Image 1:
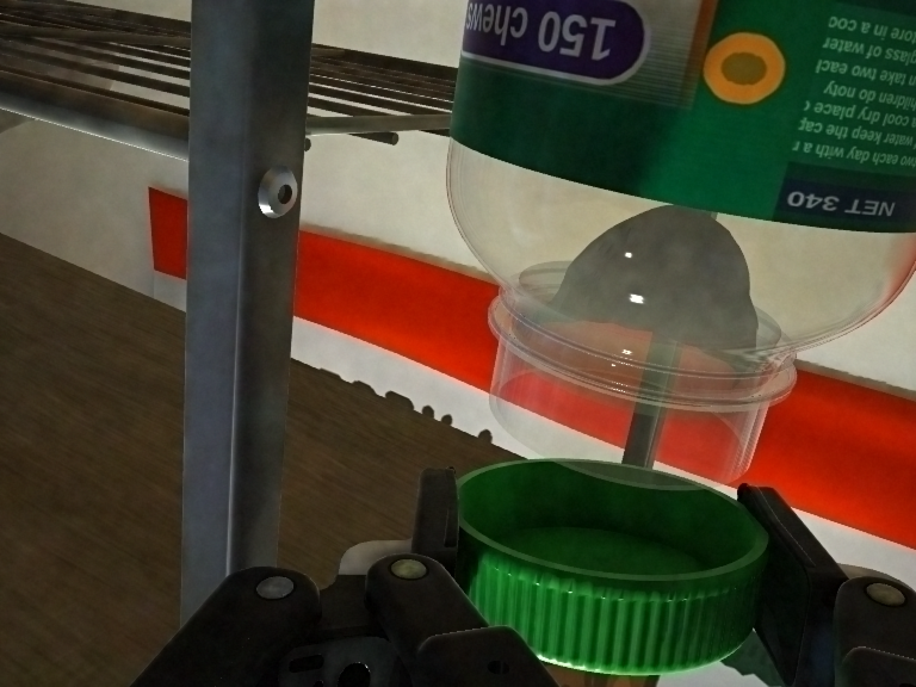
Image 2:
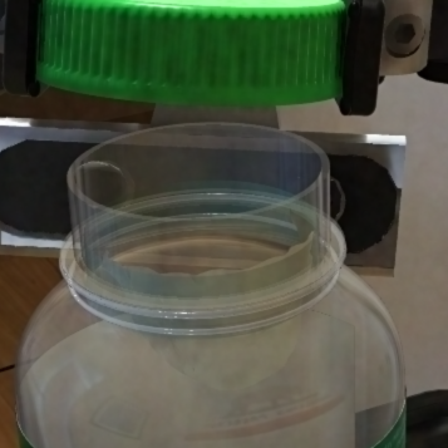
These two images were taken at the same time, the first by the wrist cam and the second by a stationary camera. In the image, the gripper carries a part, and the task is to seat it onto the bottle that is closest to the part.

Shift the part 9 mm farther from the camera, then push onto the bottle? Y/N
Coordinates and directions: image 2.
No. That move goes the wrong way. Tilt the part's tail end 6 degrees left and 11 degrees closer to the camera, pivoting on its leading end. Shift the part 9 mm closer to the camera. Then guide it straight on.
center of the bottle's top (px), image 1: [617, 420]
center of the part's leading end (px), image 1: [601, 508]
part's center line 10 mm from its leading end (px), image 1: [597, 558]
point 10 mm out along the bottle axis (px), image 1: [606, 466]
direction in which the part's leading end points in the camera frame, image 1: [0.06, -0.98, -0.18]
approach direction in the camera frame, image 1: [0.14, -0.92, -0.36]
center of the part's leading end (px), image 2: [189, 81]
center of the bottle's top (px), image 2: [197, 166]
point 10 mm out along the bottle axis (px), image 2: [195, 117]
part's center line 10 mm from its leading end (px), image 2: [192, 28]
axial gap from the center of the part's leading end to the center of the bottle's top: 14 mm
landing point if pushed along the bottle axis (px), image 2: [192, 148]
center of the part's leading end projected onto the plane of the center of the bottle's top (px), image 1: [617, 443]
